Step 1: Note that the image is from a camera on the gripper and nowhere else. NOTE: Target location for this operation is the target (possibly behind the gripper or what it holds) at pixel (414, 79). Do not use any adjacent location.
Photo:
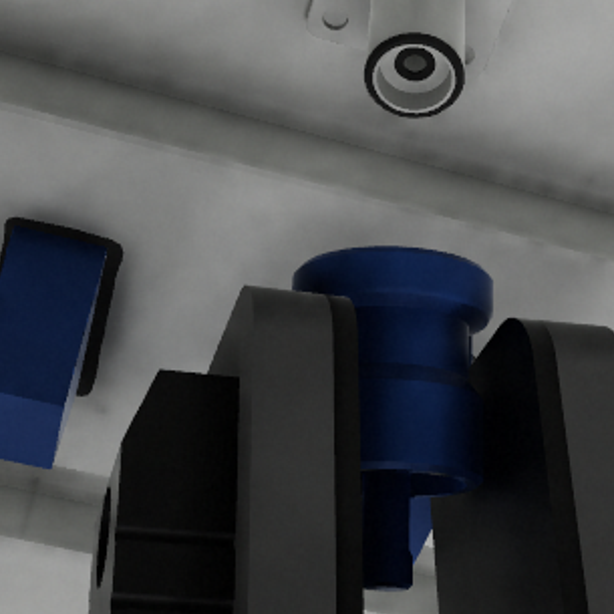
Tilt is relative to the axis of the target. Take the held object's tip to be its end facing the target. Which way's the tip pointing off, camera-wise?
Toward the camera.
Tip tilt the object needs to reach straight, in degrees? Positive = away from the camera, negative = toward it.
+31°
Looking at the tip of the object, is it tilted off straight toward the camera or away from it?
Toward
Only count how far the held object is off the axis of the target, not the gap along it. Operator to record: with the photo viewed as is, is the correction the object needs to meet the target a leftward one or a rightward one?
Rightward
